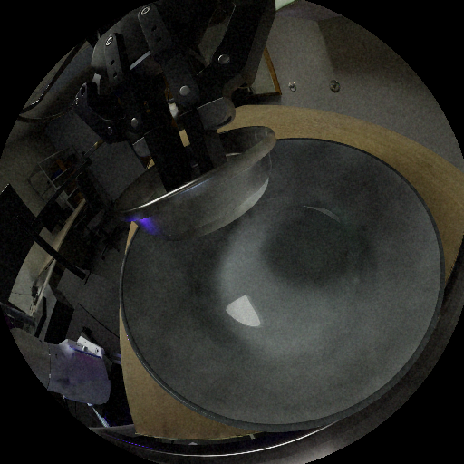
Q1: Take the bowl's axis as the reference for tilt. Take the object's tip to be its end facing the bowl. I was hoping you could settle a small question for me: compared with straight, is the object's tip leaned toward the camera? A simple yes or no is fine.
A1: Yes

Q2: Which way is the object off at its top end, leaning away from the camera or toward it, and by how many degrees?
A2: Away from the camera, 5°

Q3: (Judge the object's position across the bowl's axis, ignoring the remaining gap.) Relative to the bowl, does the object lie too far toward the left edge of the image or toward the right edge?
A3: It lies too far toward the left edge.

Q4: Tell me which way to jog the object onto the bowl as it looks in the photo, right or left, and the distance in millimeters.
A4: Right, 25.7 millimeters

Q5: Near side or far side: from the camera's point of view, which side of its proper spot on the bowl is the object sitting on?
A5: Far side

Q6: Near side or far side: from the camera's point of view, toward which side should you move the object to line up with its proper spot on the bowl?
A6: Near side
